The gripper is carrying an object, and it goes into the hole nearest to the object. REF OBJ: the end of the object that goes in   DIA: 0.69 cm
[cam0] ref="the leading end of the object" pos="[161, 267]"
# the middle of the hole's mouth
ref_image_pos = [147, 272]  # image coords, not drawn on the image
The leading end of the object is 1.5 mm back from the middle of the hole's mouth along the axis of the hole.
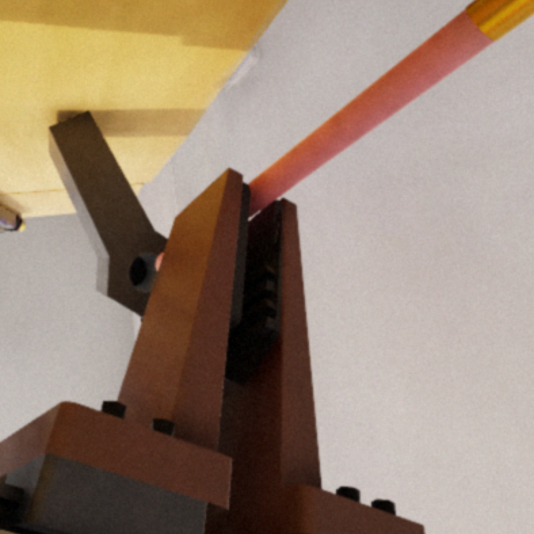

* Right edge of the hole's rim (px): [165, 272]
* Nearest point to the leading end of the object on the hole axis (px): [148, 272]
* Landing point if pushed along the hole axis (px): [160, 267]
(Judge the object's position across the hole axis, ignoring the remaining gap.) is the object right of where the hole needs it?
yes
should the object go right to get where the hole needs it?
no
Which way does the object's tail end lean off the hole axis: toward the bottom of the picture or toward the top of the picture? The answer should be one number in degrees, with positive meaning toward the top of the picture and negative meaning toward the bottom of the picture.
20
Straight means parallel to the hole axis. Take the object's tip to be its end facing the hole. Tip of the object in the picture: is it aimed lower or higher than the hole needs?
lower
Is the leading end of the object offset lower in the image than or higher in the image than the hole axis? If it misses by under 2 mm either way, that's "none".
none
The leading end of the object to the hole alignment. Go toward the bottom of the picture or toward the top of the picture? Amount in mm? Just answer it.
1.5 mm down
